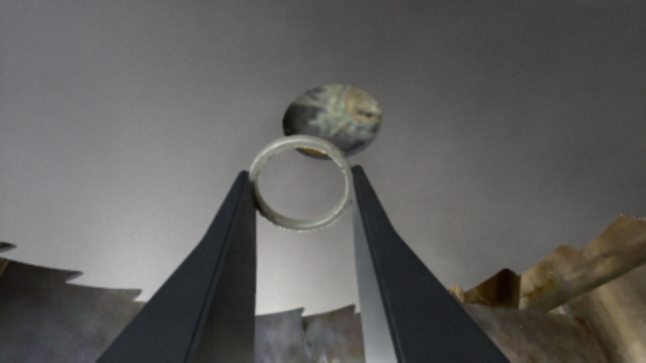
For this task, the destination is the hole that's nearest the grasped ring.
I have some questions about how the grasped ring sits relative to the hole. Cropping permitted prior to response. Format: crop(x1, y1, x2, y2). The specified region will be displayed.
crop(110, 0, 380, 270)
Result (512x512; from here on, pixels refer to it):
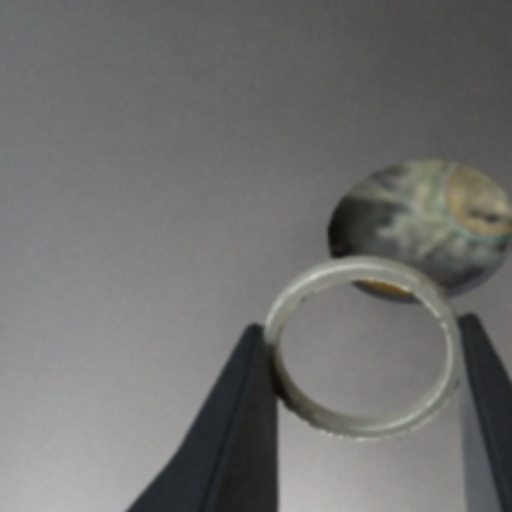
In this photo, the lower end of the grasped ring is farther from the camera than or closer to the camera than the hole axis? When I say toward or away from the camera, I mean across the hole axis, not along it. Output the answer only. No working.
farther
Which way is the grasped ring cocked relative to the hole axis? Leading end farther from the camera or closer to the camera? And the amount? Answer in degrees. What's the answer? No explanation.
20.1° farther
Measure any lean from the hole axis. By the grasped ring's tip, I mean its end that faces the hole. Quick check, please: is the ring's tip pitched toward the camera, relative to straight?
No
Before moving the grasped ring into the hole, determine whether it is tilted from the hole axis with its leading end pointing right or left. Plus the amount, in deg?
1.3° right
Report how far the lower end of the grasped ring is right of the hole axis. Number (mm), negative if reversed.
-10.4
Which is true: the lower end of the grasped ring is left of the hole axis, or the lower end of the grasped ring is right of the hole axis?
left
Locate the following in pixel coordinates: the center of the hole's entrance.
(422, 238)
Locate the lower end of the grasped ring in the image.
(364, 347)
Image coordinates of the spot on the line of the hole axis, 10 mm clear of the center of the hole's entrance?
(427, 282)
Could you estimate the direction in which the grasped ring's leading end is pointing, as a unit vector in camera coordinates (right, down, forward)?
[-0.02, -0.50, 0.87]
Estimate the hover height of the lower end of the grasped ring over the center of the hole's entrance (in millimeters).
16.8
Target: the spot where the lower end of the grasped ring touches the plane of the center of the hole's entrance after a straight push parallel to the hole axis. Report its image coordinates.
(361, 270)
